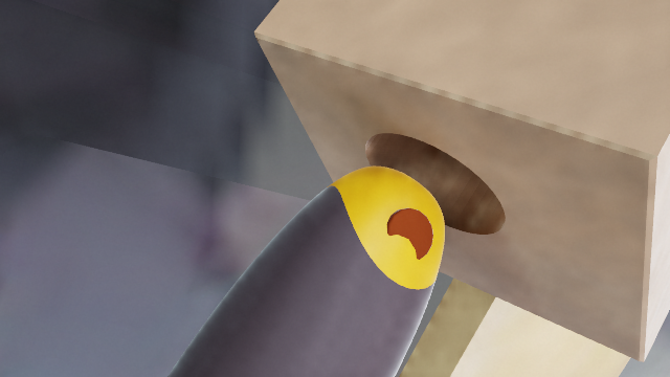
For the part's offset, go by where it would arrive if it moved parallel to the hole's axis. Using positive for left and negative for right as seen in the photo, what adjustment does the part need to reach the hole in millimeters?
-3.5 mm

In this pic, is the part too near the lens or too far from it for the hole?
Too near
